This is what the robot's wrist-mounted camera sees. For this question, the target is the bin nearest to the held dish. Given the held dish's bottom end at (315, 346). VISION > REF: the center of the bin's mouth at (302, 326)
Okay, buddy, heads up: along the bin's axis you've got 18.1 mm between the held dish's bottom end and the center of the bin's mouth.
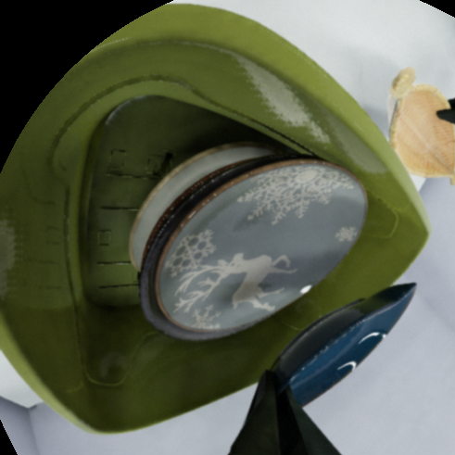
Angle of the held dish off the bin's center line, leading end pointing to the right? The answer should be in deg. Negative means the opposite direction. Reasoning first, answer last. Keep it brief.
Leading end at (315, 346)
30 mm back along its center line: (336, 370)
If it were straight, that would be at (334, 371)
The difference has a component of 2.1 px to the right
At about 1.11 px/mm, that's 2.1 / 1.11 = 1.9 mm
Its rear end leans asin(1.9 / 30) = 4° that way, so its leading end points to the left
So: -4
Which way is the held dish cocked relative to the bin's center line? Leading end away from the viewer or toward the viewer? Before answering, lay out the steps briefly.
If it were straight, the held dish would be seen about 81° from end-on
It's seen about 73° from end-on
Its rear end leans 81 - 73 = 8° toward the viewer, so its leading end points away from the viewer
So: Away
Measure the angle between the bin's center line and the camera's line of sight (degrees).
75
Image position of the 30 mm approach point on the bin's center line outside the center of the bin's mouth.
(322, 353)
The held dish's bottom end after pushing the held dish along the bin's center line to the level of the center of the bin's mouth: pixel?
(304, 331)
